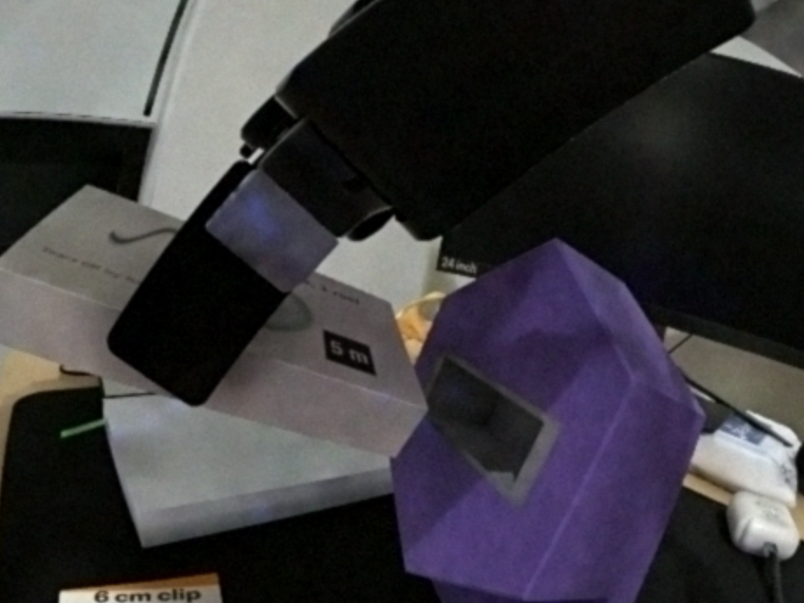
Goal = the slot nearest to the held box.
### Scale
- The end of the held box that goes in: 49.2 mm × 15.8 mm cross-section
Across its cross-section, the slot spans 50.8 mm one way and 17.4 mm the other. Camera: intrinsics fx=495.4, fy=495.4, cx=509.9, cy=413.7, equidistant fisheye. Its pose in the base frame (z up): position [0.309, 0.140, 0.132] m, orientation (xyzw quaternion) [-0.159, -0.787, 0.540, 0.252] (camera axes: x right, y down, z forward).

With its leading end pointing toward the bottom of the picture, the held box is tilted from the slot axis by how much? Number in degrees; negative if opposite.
1

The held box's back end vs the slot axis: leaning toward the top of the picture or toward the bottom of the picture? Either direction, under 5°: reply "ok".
ok

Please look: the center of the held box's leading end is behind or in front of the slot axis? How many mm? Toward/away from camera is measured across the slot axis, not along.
behind, 13.1 mm

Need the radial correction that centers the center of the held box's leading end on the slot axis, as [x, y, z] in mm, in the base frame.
[0.4, 13.7, -1.6]

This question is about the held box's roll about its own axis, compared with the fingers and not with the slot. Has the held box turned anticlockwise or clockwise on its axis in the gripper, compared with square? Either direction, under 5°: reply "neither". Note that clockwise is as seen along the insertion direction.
clockwise

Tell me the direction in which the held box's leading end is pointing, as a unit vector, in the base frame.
[-0.97, -0.01, -0.25]

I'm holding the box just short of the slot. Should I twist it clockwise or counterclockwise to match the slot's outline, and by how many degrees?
Counterclockwise, 19 degrees.

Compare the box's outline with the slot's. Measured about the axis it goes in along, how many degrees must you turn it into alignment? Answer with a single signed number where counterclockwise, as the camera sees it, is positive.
+19 degrees

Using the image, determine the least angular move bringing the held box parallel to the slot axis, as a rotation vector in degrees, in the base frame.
[0, 1, 0]

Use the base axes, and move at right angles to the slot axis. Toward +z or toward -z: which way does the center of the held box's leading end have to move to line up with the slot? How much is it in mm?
-z, 1.6 mm

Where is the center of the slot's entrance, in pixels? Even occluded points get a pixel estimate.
x=473, y=414

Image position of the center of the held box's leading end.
x=392, y=371

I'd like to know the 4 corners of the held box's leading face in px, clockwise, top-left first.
x=391, y=301, x=430, y=409, x=396, y=459, x=365, y=344

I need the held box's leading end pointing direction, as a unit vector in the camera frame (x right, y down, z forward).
[0.74, 0.25, 0.63]

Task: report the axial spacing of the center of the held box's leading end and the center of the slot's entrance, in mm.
19.2 mm

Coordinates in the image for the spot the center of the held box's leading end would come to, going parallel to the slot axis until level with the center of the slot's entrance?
x=452, y=391

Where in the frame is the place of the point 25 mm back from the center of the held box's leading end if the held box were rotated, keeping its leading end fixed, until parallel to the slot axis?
x=302, y=341

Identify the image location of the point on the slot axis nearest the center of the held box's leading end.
x=408, y=394
